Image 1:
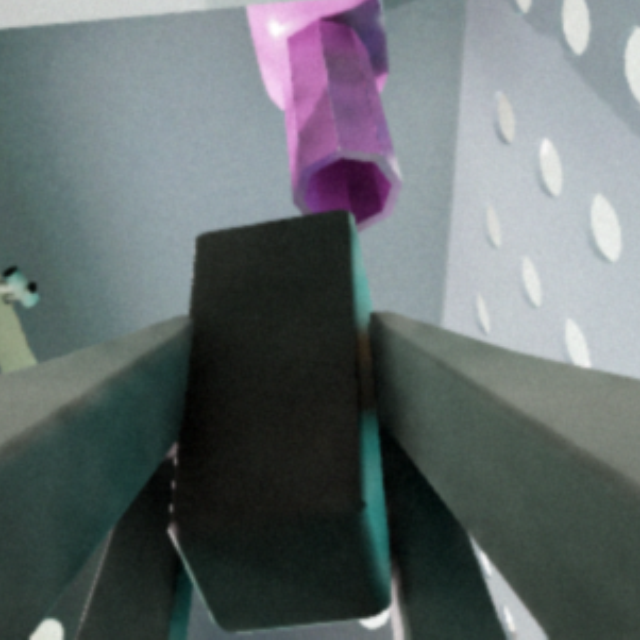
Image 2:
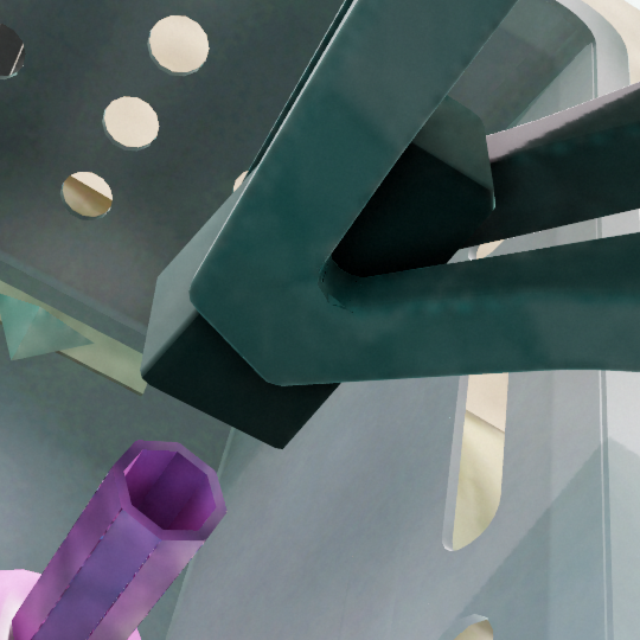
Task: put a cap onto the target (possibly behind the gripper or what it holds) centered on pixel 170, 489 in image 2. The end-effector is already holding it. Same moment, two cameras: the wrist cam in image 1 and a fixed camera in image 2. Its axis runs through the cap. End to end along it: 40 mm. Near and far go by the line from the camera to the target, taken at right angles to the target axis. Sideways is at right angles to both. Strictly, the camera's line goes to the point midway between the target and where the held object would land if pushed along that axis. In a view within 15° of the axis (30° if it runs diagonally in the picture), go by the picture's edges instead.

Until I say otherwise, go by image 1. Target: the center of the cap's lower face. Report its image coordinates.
(288, 284)

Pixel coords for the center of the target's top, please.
(347, 193)

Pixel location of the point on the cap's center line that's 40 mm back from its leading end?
(284, 580)

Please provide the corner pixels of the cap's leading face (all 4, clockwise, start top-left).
(191, 234), (352, 206), (377, 329), (231, 352)

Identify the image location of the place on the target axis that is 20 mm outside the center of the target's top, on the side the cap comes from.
(366, 297)

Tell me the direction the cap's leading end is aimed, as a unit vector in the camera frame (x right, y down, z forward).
[0.01, -0.55, 0.83]

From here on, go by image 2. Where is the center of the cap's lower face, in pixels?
(220, 358)

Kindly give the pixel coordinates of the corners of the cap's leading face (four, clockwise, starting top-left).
(159, 269), (291, 340), (285, 453), (138, 379)

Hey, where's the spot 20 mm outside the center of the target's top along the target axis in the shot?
(243, 388)

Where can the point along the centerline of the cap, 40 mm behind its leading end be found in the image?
(432, 119)

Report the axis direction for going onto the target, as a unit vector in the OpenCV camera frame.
[-0.43, 0.65, 0.63]

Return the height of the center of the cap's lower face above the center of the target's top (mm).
14 mm

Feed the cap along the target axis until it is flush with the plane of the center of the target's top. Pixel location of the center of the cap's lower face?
(172, 428)

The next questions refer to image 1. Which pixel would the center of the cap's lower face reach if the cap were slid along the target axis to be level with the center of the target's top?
(282, 212)

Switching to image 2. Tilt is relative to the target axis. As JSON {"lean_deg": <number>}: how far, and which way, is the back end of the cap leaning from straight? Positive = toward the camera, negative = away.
{"lean_deg": -4}

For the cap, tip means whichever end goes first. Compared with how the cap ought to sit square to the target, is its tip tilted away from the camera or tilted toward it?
Toward it

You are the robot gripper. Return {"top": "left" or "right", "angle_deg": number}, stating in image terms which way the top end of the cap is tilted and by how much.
{"top": "right", "angle_deg": 6}

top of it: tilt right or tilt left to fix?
left

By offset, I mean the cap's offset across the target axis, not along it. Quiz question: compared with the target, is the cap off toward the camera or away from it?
Away from it

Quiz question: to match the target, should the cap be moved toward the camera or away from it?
Toward it
